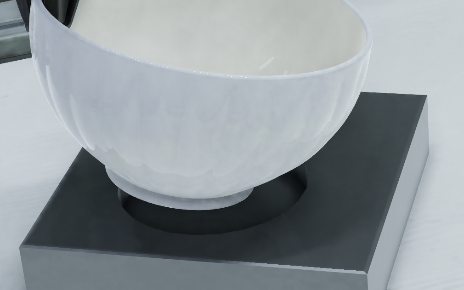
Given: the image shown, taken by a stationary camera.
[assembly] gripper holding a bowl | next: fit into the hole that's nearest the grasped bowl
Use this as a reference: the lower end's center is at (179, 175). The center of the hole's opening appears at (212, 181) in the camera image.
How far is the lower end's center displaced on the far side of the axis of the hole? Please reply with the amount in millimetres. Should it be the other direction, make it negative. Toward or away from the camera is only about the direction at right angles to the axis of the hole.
-11
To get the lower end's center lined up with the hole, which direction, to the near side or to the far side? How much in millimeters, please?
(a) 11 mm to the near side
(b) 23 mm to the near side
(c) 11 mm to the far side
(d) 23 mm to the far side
c
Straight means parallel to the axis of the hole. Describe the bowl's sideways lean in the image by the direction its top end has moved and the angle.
Right, 13°
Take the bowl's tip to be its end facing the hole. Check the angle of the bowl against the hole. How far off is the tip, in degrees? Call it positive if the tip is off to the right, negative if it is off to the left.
-13°
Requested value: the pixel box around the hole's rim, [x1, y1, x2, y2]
[117, 133, 308, 234]
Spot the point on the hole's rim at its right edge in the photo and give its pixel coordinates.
(308, 170)
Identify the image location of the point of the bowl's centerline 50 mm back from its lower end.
(198, 49)
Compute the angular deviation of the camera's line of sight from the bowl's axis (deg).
64°
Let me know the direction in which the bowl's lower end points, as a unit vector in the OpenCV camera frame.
[-0.14, 0.90, 0.42]
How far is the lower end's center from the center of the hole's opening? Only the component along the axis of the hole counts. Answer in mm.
11 mm
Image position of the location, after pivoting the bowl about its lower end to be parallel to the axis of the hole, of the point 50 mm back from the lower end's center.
(165, 53)
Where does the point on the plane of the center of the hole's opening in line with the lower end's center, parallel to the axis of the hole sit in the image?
(182, 200)
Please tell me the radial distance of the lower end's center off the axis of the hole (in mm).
16 mm
